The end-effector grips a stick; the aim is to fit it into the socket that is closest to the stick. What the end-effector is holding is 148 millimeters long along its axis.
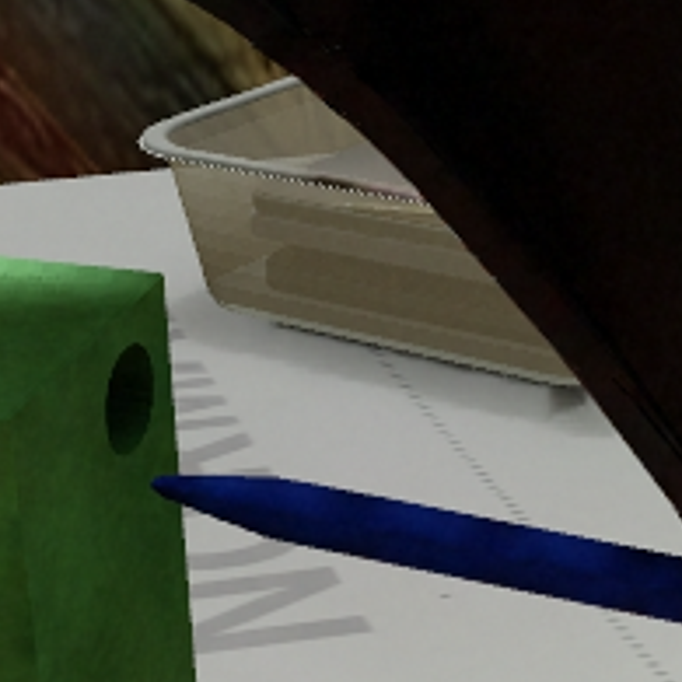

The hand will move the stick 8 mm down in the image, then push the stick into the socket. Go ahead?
No. That move goes the wrong way. Swing the stick's back end 3 deg up in the image and 10 deg toward the camera, pivoting on its leading end. Move the stick 8 mm up in the image. Then slide it straight in.
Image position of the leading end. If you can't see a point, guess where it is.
x=152, y=483
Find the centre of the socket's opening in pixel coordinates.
x=130, y=399
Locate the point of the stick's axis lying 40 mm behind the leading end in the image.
x=549, y=562
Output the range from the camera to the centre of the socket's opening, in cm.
22.9 cm
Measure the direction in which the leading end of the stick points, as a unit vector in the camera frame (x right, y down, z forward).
[-0.95, -0.20, 0.24]
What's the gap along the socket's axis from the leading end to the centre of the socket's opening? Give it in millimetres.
4 mm
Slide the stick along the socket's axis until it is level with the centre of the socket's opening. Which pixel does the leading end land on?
x=116, y=478
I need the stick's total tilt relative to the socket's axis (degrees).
10 deg
